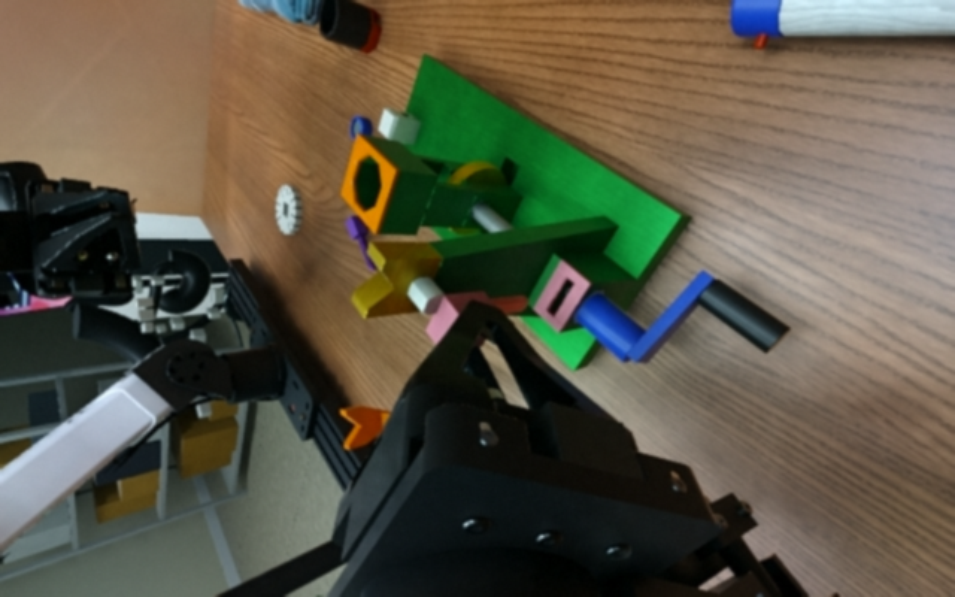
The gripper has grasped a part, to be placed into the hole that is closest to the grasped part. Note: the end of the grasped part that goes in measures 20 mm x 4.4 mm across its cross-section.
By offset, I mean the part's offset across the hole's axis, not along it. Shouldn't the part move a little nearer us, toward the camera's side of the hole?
Yes
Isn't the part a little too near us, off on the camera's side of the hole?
No
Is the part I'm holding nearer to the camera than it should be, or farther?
It's farther than it should be.
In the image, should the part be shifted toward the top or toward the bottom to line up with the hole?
Toward the top
